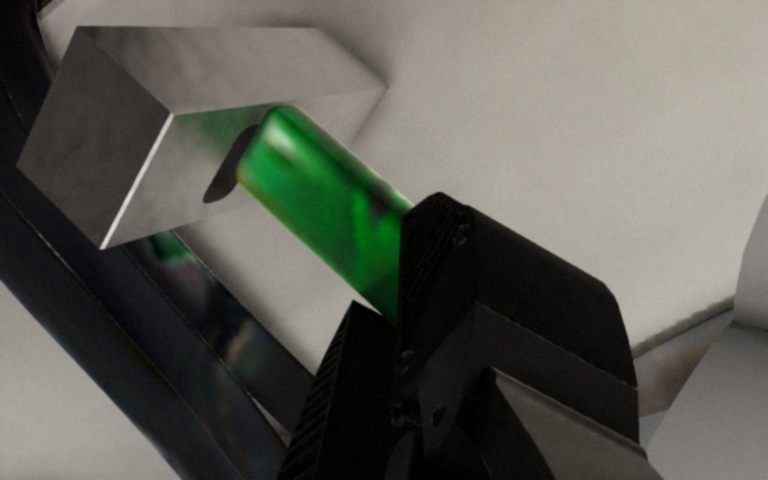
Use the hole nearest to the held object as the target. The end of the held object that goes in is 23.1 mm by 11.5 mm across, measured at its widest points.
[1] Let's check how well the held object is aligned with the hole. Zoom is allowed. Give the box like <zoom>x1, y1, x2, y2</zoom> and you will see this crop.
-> <zoom>120, 0, 450, 330</zoom>
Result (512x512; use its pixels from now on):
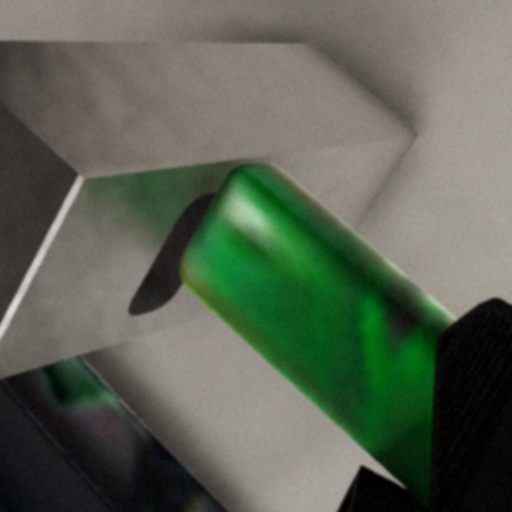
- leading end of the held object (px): (215, 212)
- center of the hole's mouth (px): (179, 254)
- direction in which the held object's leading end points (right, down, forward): [-0.72, -0.65, 0.25]
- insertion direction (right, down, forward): [-0.73, -0.65, 0.21]
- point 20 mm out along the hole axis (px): (272, 340)
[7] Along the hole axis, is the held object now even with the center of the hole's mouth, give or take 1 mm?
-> yes
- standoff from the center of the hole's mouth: 0.4 mm
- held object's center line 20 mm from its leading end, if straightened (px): (310, 298)
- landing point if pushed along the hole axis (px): (213, 211)
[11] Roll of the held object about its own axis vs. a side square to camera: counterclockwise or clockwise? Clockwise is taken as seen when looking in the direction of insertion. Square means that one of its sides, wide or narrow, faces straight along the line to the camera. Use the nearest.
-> counterclockwise
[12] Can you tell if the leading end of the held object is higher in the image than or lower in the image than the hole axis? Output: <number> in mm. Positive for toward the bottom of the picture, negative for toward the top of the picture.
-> -8.4
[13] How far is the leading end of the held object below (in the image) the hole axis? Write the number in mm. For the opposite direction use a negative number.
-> -8.4
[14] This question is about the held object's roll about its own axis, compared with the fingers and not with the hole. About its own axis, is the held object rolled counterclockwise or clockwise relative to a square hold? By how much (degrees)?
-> 1 degree clockwise
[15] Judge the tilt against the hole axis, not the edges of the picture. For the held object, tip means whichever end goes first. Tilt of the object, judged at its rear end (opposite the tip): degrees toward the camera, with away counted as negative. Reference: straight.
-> 2°
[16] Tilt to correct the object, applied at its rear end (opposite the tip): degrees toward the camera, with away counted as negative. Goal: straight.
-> -2°
